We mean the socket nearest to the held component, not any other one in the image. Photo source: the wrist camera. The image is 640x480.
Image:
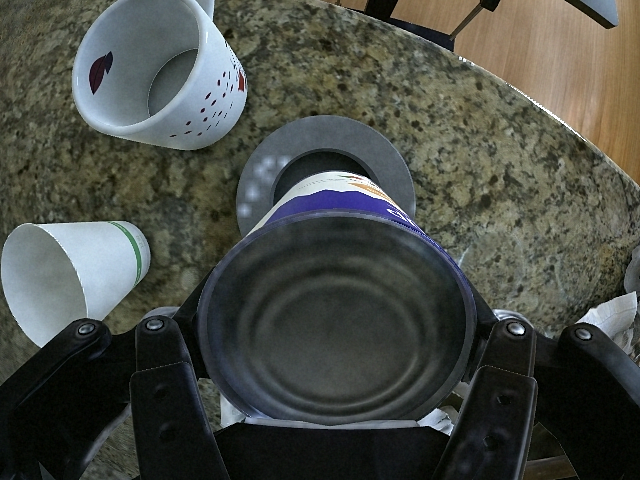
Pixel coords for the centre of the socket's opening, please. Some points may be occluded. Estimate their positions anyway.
(326, 206)
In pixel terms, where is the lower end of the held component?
(335, 235)
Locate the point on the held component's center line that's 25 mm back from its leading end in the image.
(335, 249)
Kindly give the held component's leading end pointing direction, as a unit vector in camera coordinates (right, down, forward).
[0.04, -0.29, 0.96]
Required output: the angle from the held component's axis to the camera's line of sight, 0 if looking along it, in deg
16
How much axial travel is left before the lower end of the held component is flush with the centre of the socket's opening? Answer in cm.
Hard to tell when looking along the axis: roughly 1.9 to 4.2 cm. A side view would help.
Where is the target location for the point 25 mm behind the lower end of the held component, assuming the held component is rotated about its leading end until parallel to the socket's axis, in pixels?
(339, 244)
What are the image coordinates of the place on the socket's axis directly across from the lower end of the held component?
(329, 212)
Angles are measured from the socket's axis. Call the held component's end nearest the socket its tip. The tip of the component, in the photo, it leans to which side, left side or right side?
right
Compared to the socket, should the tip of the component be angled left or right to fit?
Left.
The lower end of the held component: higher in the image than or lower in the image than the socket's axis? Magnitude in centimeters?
1.3 cm lower
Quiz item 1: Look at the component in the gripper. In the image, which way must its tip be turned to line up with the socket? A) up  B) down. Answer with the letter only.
B
